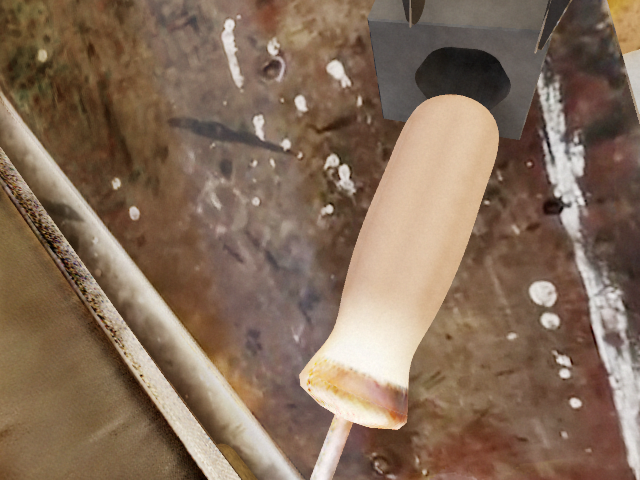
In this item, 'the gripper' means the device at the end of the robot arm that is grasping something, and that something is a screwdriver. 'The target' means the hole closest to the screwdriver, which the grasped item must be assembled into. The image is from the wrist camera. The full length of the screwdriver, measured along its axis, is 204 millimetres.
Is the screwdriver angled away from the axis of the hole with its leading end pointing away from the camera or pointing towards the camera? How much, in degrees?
Towards, 2°
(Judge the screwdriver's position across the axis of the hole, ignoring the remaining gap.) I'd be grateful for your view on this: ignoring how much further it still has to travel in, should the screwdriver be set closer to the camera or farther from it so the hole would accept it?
farther
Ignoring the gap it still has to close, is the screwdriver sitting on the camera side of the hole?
Yes
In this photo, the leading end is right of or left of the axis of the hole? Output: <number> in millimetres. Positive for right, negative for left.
3
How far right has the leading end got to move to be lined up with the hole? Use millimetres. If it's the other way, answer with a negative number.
-3
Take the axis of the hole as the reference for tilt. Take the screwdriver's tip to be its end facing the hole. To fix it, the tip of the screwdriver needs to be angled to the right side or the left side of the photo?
It needs to be angled to the left side.
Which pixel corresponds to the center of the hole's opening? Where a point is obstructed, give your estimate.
(460, 83)
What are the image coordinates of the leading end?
(458, 113)
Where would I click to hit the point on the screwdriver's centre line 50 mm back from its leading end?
(410, 243)
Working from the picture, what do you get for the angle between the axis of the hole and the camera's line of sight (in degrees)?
48°
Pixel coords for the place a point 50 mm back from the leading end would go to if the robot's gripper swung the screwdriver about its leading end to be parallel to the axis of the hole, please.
(415, 243)
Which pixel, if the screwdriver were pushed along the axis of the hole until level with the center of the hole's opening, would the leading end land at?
(469, 81)
